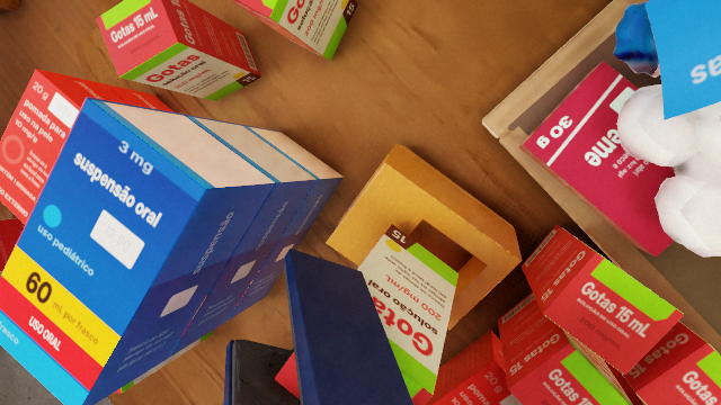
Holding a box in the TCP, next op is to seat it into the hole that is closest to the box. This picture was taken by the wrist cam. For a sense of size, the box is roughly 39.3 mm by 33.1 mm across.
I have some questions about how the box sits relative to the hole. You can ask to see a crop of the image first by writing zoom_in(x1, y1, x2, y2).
zoom_in(340, 150, 570, 380)
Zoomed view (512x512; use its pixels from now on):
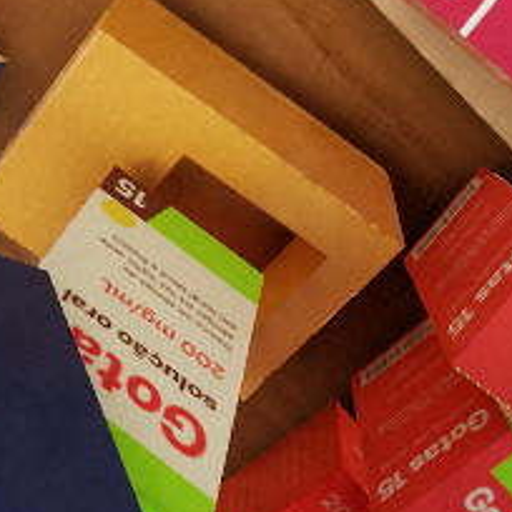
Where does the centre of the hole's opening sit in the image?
[210, 255]
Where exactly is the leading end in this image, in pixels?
[145, 273]
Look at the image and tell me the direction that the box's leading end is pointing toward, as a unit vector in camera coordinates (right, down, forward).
[0.29, -0.25, 0.92]
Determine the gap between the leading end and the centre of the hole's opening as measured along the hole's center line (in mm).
15.9 mm
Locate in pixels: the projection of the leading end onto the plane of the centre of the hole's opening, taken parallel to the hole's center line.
[154, 237]
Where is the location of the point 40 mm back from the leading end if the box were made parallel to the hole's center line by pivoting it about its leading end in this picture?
[117, 386]
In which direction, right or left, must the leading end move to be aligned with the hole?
right
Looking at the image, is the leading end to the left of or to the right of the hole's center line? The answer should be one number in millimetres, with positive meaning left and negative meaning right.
13.4
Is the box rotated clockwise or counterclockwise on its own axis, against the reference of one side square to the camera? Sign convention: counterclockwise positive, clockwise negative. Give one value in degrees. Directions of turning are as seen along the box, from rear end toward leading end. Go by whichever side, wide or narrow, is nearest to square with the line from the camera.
-11
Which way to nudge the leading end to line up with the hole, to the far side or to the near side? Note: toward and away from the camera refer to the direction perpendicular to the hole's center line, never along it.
far side
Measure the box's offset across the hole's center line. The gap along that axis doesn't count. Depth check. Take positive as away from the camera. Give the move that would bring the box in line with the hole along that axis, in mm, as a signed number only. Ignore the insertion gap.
+1.8
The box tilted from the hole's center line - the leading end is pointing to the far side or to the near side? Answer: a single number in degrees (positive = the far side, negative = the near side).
7
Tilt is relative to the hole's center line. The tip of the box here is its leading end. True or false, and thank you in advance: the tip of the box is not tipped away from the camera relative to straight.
False
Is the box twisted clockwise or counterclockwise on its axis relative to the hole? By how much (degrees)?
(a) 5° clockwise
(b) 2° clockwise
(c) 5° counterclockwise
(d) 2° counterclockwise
d
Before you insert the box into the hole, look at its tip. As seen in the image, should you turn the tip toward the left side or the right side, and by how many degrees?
The left side, 5 degrees
